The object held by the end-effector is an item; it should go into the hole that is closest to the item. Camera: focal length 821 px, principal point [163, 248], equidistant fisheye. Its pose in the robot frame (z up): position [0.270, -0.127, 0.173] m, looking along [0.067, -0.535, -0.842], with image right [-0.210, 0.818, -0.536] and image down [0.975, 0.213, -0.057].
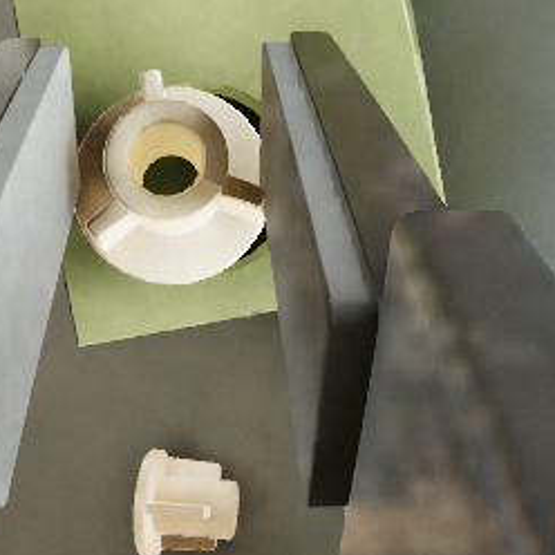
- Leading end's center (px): [171, 186]
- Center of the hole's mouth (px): [201, 179]
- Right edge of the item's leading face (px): [270, 186]
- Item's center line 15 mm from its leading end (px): [167, 164]
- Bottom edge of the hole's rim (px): [201, 277]
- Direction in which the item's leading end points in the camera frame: [0.04, 0.07, 1.00]

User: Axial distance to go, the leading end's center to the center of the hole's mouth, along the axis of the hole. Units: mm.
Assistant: Can't tell exactly when looking along the axis: probably 0 to 7 mm. A look from the side would help.
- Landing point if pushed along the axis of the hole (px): [172, 186]

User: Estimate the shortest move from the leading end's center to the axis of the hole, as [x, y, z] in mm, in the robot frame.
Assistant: [-1.7, 2.9, -1.8]

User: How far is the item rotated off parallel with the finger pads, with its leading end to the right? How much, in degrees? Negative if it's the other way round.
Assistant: 0

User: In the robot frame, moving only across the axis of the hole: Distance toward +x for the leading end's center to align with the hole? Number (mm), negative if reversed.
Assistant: -1.7

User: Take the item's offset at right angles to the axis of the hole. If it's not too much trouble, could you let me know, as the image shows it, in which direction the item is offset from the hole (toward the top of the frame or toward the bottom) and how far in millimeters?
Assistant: Toward the bottom of the frame, 0.9 mm

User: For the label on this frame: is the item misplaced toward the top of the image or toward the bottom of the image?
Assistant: Bottom

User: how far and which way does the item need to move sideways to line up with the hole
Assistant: 3.7 mm right

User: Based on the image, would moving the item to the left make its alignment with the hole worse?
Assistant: Yes

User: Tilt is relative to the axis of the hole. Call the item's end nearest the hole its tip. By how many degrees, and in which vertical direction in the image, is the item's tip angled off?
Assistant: 8° down

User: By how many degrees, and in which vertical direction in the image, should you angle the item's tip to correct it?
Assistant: 8° up

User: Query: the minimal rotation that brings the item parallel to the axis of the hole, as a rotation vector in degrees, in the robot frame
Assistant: [-2, 6, -4]
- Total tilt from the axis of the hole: 8°
